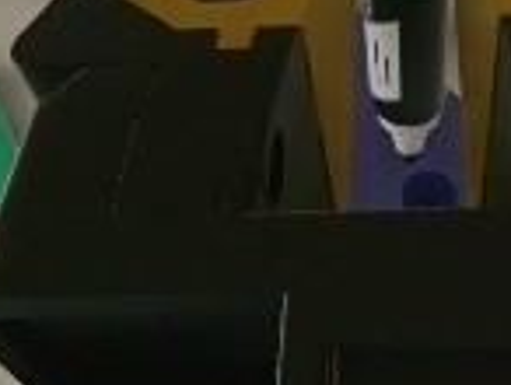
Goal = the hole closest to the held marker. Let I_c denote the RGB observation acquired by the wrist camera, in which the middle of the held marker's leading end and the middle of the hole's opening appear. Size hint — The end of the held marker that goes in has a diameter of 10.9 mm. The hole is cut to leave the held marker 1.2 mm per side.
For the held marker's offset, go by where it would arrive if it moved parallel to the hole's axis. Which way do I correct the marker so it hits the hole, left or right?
right
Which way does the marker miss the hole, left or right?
left
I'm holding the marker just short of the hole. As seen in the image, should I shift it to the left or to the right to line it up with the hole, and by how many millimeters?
To the right, 4.6 mm
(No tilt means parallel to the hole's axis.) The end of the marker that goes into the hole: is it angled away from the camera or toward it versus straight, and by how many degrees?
Away from the camera, 8°
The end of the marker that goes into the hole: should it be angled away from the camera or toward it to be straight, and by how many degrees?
Toward the camera, 8°
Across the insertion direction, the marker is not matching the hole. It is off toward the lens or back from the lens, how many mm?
Back from the lens, 3.4 mm.
